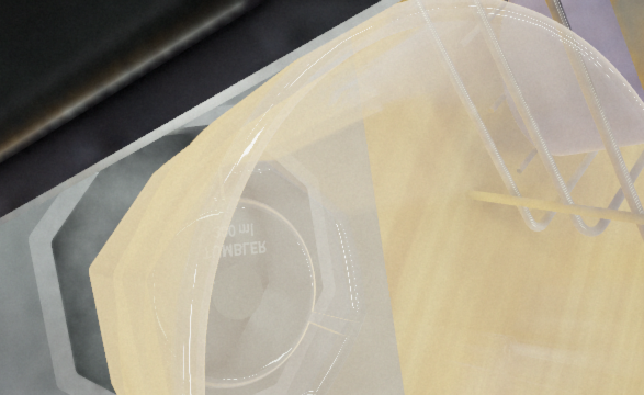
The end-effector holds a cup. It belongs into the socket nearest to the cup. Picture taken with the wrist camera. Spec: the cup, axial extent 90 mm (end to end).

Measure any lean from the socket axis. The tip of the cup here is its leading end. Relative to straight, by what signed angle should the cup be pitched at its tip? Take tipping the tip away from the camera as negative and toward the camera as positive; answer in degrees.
+9.1°
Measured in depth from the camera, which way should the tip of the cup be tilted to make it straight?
Toward the camera
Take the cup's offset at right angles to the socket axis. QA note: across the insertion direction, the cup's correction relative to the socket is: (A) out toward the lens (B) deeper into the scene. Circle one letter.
A
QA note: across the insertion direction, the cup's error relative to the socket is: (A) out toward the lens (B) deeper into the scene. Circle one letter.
B
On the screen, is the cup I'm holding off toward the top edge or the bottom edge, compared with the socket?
bottom
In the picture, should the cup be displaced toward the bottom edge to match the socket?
No
